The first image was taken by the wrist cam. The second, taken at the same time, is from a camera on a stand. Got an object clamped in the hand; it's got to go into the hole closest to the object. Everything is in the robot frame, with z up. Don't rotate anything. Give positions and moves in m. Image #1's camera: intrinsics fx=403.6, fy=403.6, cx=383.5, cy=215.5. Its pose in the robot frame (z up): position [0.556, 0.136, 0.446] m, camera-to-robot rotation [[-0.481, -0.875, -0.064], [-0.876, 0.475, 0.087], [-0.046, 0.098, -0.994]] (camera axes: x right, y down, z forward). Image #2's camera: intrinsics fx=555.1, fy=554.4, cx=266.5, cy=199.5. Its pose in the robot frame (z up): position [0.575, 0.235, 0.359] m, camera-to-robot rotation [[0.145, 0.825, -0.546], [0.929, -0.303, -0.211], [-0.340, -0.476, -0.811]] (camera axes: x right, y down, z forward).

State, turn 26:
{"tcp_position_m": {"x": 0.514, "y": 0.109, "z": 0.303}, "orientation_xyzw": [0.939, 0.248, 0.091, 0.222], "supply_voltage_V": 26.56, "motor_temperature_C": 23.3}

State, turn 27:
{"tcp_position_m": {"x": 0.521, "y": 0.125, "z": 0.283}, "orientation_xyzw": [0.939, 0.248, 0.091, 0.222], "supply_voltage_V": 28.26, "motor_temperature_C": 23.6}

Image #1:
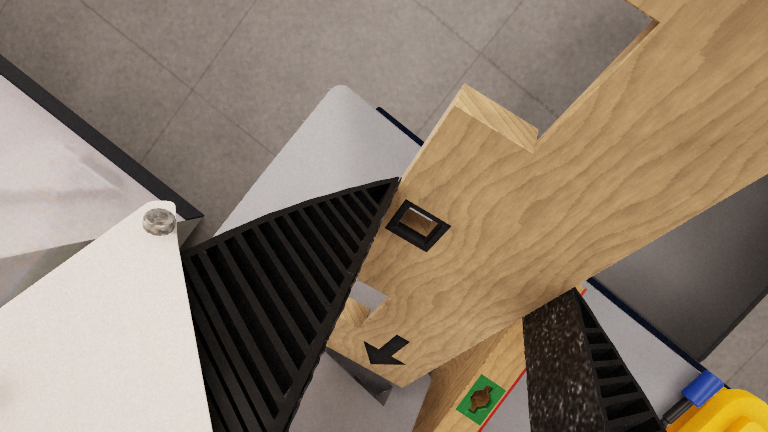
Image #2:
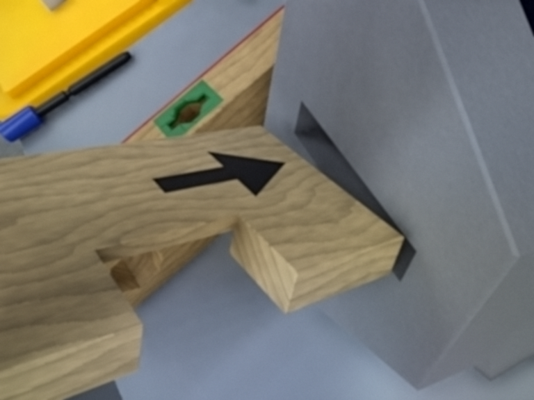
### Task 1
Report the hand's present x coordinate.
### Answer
0.521
